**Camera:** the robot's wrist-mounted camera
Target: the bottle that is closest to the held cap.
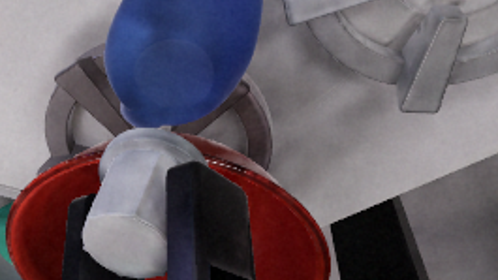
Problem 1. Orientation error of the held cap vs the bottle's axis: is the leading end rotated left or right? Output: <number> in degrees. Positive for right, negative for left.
7.7

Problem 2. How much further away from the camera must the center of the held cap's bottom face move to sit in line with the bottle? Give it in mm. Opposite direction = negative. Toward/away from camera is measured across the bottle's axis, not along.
-5

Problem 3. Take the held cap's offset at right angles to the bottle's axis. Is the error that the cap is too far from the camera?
Yes
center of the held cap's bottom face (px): (156, 171)
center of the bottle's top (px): (172, 77)
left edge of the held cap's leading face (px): (104, 157)
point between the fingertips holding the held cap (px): (155, 192)
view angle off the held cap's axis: 43.3°
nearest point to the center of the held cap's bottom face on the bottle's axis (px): (158, 155)
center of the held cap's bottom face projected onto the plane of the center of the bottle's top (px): (171, 92)
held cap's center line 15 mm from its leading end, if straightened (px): (148, 220)
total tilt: 7.8°
